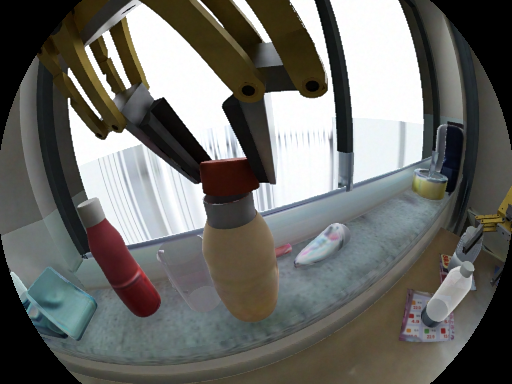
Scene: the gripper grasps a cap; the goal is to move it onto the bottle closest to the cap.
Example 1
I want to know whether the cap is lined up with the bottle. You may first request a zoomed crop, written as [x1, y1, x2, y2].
[180, 110, 290, 220]
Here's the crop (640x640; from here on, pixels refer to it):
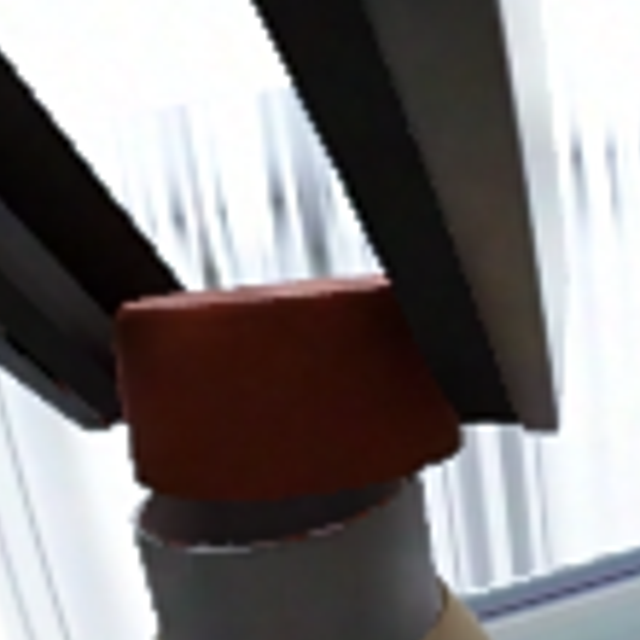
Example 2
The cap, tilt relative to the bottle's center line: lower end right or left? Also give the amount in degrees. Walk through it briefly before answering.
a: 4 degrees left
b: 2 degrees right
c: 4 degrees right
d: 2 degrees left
Lower end at (297, 455)
20 mm back along its center line: (280, 288)
If it were straight, that would be at (269, 291)
The difference has a component of 12.6 px right
At about 8.66 px/mm, that's 12.6 / 8.66 = 1.5 mm
Its rear end leans asin(1.5 / 20) = 4° that way, so its lower end points left
Answer: a
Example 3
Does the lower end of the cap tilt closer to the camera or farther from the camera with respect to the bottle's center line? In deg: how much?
closer, 7 degrees
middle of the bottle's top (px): (273, 487)
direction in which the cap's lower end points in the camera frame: [0.07, 0.97, 0.24]
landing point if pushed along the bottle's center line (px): (302, 481)
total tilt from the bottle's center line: 8 degrees
